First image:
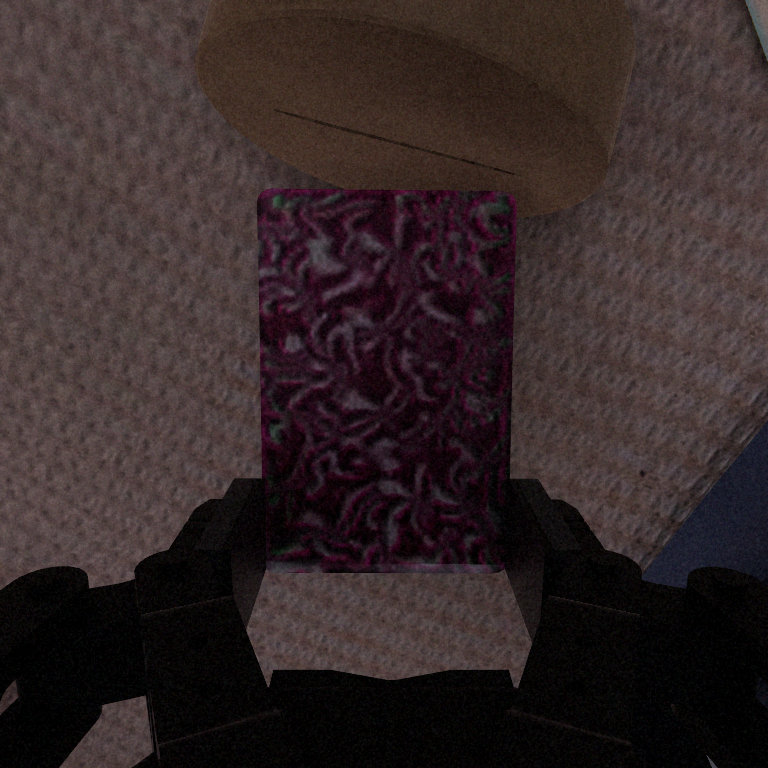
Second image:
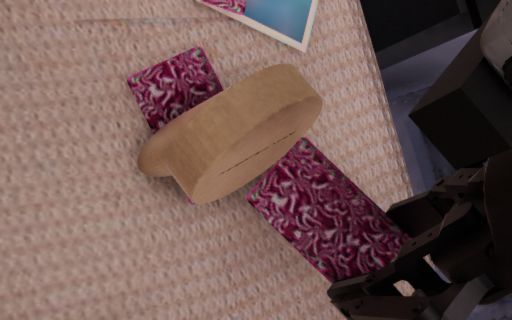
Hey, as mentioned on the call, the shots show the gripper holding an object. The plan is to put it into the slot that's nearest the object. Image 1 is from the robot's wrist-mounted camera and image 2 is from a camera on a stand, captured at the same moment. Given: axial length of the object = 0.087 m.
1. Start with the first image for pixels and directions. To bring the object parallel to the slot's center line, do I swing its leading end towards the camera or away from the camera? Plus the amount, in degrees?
away, 7°
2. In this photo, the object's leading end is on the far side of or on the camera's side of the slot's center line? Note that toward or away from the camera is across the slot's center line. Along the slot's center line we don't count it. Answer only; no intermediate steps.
camera's side
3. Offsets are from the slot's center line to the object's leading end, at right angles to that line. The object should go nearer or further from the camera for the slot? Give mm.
Further, 4.5 mm.
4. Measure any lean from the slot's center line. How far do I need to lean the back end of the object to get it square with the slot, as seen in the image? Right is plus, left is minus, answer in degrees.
-14°
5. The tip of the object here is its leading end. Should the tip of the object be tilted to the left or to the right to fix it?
The tip should be tilted to the right.
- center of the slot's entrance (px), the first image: [398, 143]
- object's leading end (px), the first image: [387, 189]
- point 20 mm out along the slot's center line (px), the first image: [376, 228]
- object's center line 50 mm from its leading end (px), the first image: [386, 415]
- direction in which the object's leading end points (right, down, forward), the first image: [0.01, -0.99, -0.11]
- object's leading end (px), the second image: [275, 165]
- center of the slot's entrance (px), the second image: [258, 152]
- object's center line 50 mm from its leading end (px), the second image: [341, 228]
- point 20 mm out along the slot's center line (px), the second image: [280, 180]
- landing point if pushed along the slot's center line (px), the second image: [261, 148]
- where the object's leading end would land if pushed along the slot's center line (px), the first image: [401, 136]
